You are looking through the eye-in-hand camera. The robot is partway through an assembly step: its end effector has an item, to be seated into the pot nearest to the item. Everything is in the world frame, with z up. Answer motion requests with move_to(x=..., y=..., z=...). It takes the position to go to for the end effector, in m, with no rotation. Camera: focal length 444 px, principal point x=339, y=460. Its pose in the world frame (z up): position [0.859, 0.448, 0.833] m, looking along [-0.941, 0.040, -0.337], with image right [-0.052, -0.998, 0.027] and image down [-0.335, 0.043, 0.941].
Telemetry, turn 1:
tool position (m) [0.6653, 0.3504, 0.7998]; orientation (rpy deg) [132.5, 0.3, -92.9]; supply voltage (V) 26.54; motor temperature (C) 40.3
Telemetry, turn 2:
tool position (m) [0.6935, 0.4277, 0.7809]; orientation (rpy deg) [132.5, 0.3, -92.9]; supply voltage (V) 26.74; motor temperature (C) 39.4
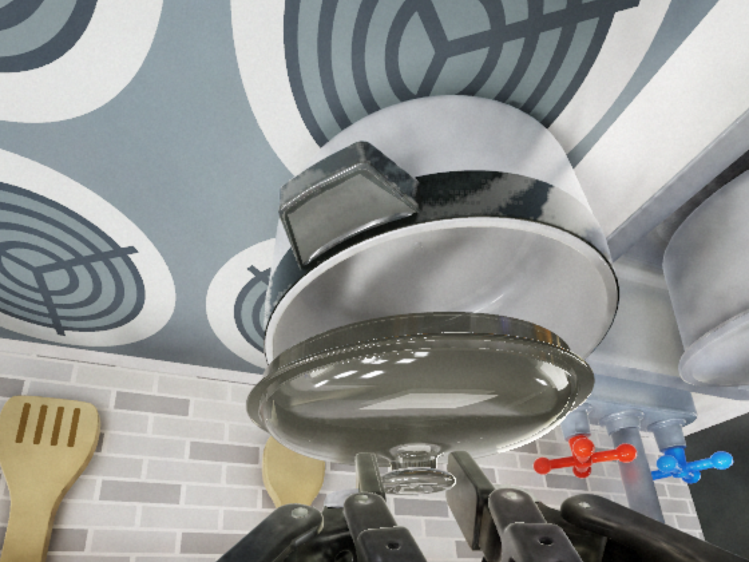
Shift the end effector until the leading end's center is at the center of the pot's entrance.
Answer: move_to(x=0.6995, y=0.4195, z=0.7709)
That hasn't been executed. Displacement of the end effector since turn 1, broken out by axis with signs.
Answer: [0.0282, 0.0773, -0.0189]
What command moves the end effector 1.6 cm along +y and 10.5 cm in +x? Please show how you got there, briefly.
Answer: Now at [0.6935, 0.4277, 0.7809]
Move by [0.1050, 0.0160, 0.0000]
x: 0.6935 + 0.1050 = 0.7985
y: 0.4277 + 0.0160 = 0.4437
z: 0.7809 + 0.0000 = 0.7809
Answer: move_to(x=0.7985, y=0.4437, z=0.7809)
